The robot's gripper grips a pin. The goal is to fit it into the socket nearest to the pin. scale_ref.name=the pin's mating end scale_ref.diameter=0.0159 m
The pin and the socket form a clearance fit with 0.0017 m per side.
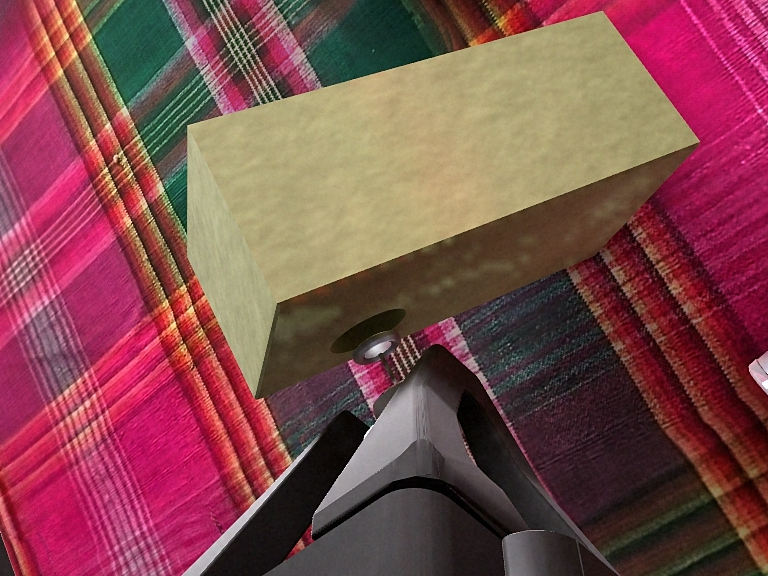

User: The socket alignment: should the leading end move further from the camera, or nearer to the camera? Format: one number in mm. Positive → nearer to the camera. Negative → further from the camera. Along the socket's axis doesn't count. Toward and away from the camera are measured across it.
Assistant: 8.1

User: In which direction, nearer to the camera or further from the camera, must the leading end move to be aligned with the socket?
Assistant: Nearer

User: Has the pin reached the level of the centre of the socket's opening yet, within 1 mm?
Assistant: Yes

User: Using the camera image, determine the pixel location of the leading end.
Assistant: (373, 341)

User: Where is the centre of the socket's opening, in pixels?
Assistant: (368, 331)

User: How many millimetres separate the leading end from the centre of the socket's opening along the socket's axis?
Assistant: 0.7 mm

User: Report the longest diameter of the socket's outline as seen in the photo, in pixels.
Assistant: 85

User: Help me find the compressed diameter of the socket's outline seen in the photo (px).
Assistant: 22

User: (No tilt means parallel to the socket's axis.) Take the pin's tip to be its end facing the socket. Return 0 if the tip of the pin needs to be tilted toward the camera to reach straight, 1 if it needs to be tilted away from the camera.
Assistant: 0
